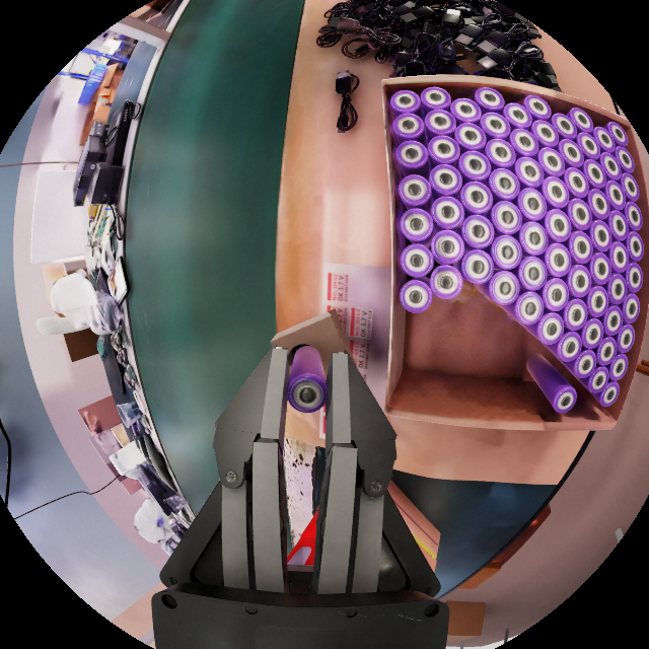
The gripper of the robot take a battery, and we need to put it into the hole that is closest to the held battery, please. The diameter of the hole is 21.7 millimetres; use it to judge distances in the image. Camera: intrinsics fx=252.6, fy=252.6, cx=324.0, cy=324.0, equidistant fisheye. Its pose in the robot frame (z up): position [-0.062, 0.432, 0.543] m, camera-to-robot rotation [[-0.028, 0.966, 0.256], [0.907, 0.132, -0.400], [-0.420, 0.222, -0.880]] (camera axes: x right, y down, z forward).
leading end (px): (307, 358)
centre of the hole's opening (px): (303, 359)
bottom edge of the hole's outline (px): (303, 374)
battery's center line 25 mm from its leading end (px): (307, 369)
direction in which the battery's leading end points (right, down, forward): [-0.06, -0.11, 0.99]
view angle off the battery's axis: 14°
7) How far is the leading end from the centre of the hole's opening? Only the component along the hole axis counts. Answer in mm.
Unclear from nearly end-on: about 0 to 17 mm. A side view would help.
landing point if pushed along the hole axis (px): (307, 356)
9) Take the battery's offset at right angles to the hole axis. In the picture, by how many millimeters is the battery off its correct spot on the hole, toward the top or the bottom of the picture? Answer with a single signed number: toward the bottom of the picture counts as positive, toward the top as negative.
-2.1 mm
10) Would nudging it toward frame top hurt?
Yes
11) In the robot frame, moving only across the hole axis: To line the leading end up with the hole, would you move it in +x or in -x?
+x
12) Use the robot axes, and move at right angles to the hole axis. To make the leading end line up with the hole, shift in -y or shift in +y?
-y
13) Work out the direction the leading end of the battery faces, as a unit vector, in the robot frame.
[0.15, -0.47, -0.87]
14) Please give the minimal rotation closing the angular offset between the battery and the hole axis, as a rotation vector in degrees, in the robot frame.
[0, 1, 0]
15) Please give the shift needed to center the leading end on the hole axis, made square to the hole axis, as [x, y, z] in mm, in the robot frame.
[2.1, -2.2, 1.5]
